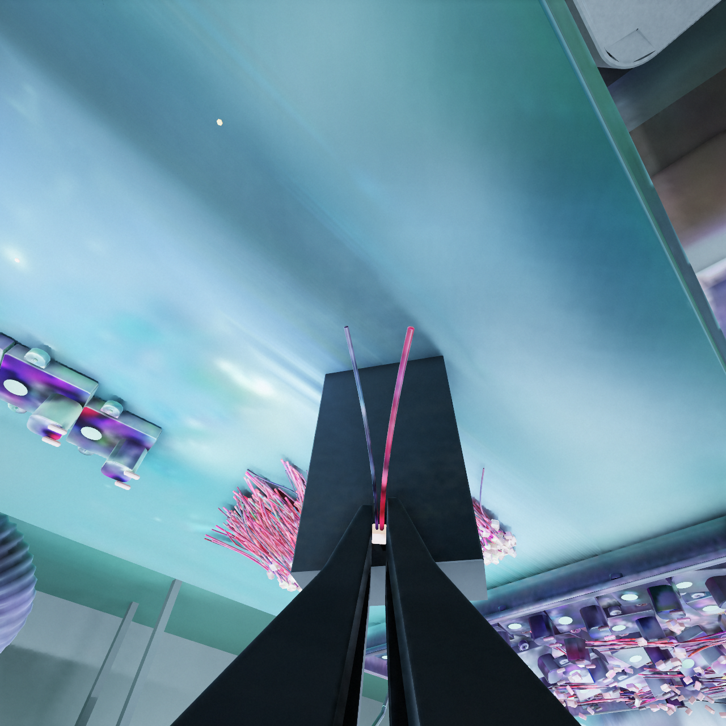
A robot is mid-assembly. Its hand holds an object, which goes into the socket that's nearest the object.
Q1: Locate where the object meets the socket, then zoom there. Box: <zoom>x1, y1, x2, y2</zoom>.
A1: <zoom>330, 460, 440, 570</zoom>
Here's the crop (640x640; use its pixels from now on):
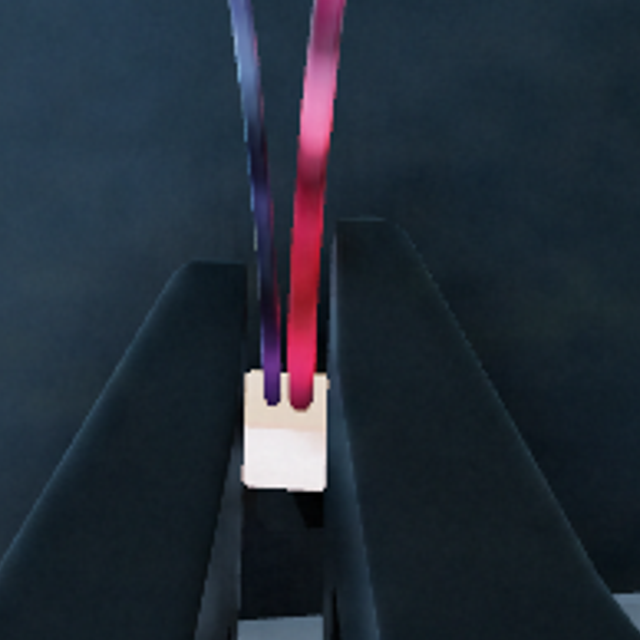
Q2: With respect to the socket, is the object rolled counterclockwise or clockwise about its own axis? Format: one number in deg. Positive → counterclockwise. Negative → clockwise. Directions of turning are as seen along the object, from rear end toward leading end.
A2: -3
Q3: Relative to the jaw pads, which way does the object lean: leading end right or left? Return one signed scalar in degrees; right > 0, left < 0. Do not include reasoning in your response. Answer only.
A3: 0
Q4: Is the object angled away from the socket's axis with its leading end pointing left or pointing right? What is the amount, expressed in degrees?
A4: 12° left
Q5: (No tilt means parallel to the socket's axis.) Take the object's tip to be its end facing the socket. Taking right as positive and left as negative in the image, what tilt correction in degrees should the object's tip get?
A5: 12°
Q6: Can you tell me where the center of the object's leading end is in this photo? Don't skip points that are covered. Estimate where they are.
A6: [286, 461]
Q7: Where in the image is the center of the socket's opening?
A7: [339, 456]
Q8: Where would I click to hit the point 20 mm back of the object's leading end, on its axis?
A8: [289, 229]
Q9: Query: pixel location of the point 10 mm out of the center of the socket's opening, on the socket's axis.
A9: [299, 350]
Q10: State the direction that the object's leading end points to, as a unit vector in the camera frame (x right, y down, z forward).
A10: [0.02, 0.79, 0.61]
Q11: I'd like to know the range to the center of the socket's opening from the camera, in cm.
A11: 12.6 cm
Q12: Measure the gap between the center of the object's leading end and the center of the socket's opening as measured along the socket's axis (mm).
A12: 1
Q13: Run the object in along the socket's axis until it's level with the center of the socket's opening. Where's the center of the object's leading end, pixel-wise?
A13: [290, 471]
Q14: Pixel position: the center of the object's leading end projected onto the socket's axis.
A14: [335, 445]
